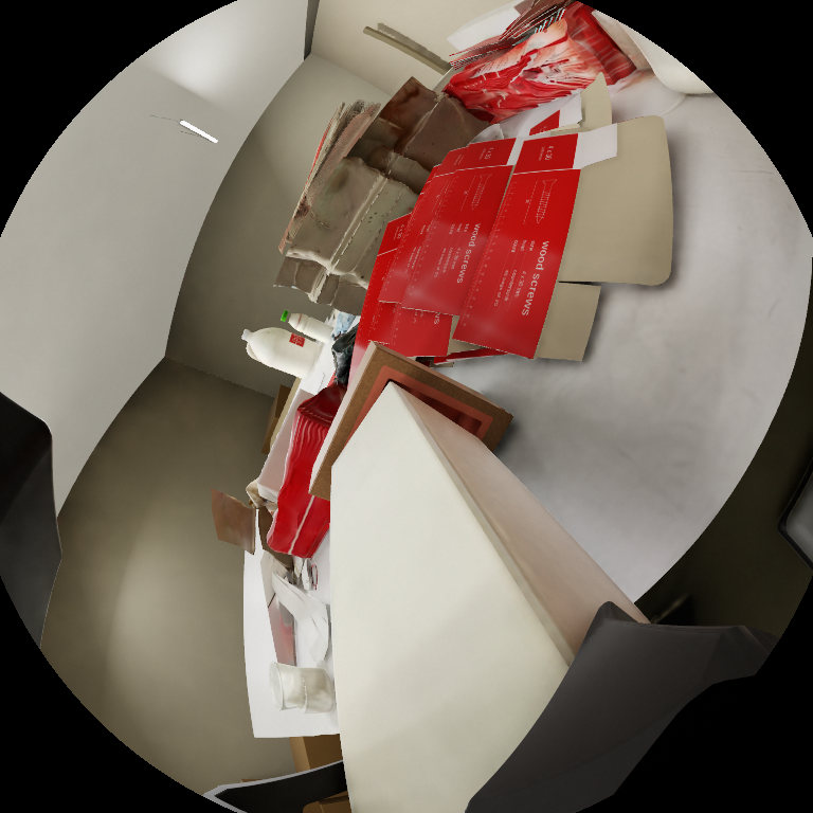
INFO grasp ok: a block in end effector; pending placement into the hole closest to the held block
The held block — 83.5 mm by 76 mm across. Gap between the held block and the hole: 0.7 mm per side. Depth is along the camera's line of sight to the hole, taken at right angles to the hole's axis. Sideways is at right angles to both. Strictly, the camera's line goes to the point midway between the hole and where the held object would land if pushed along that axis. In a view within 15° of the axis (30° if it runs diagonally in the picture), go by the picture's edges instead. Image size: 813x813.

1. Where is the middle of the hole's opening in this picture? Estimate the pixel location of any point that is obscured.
[415, 444]
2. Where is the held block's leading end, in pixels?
[407, 453]
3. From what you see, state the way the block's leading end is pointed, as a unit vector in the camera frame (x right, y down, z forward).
[-0.20, -0.31, 0.93]
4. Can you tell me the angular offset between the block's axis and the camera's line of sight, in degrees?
30 degrees
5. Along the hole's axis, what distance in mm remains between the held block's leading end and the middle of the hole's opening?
13.0 mm
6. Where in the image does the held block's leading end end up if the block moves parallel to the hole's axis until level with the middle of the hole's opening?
[404, 445]
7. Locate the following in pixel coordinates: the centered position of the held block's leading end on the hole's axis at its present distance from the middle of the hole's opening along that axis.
[419, 452]
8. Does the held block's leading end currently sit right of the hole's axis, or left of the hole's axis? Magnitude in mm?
left, 8.2 mm
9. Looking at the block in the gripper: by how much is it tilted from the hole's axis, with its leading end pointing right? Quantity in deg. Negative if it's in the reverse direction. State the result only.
-1
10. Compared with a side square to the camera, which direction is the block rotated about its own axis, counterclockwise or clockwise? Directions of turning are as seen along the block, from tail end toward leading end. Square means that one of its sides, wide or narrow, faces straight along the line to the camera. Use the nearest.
counterclockwise
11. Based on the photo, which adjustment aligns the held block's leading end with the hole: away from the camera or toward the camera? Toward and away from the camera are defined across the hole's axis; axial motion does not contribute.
away
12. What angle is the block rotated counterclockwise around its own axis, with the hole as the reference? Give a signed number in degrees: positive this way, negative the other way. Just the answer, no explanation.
-8
